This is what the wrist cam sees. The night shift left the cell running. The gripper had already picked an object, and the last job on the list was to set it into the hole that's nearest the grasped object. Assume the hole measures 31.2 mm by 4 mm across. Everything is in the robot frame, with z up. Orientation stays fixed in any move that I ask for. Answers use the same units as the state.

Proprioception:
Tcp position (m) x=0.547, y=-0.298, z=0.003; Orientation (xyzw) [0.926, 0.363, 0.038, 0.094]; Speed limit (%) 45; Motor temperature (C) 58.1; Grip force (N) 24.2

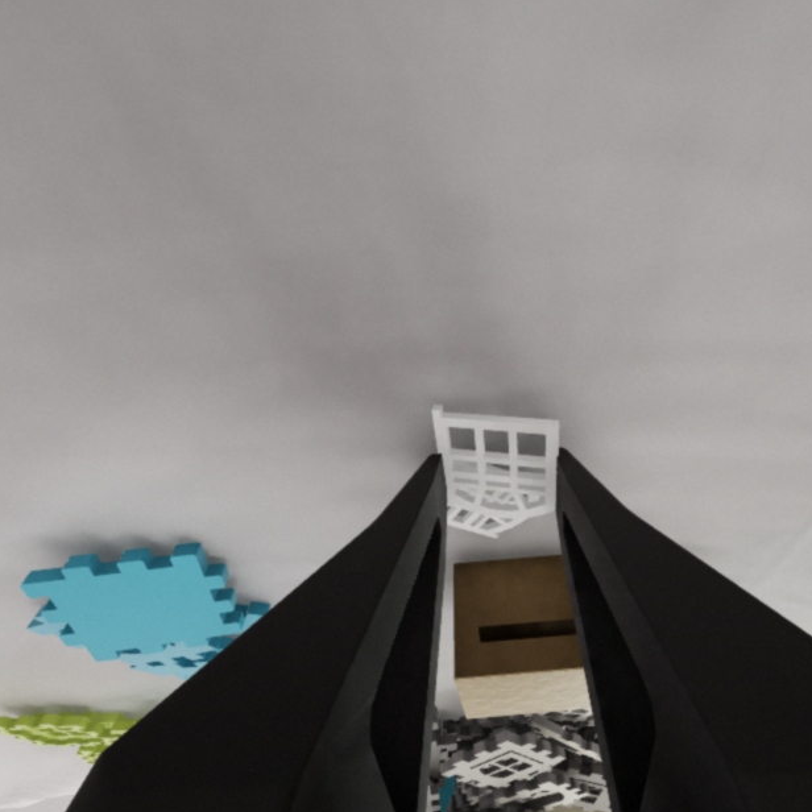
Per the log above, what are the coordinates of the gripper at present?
x=0.547, y=-0.298, z=0.003

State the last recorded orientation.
[0.926, 0.363, 0.038, 0.094]

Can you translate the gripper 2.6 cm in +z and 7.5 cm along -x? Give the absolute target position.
x=0.472, y=-0.298, z=0.029
